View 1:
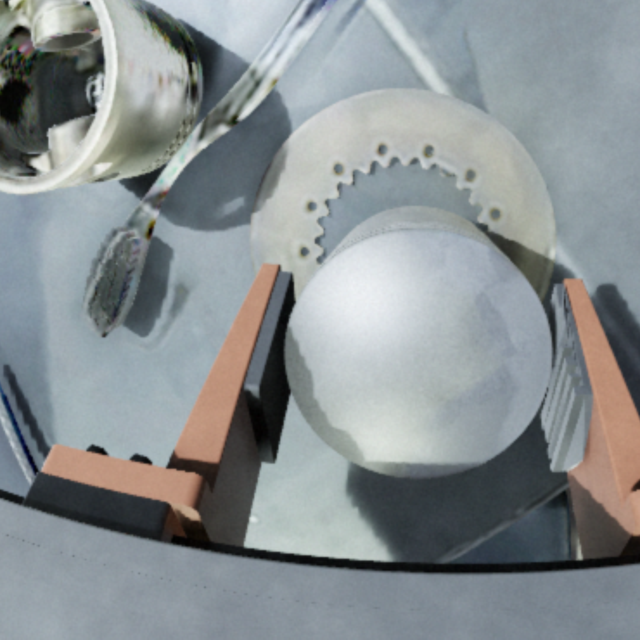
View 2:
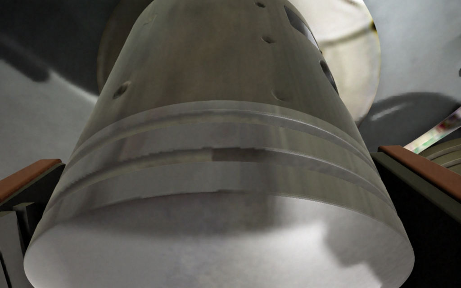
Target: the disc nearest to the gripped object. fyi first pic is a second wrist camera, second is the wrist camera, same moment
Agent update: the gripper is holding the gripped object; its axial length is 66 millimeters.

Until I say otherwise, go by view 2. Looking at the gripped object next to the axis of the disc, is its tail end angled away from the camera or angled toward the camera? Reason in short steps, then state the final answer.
If it were straight, the gripped object would be seen about 31° from end-on
It's seen about 34° from end-on
Its tail end leans 34 - 31 = 3° away from the camera, so its leading end points toward the camera
Answer: away
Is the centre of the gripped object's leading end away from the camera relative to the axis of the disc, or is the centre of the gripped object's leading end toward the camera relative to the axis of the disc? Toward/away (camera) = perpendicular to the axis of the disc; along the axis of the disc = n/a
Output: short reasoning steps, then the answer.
Leading end at [222, 80], disc at [239, 104]
Gap along the axis ≈ 8.3 mm
Pushed straight on, it lands at [222, 66]
Its miss has a component of 37.9 px toward the camera
Scale that way ≈ 2.52 px/mm
Offset = 37.9 / 2.52 = 15.0 mm
Answer: toward
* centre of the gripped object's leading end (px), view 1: [416, 299]
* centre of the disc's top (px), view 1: [402, 245]
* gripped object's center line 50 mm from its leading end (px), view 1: [418, 347]
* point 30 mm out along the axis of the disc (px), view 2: [243, 166]
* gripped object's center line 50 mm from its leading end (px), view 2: [222, 234]
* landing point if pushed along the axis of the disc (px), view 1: [416, 292]
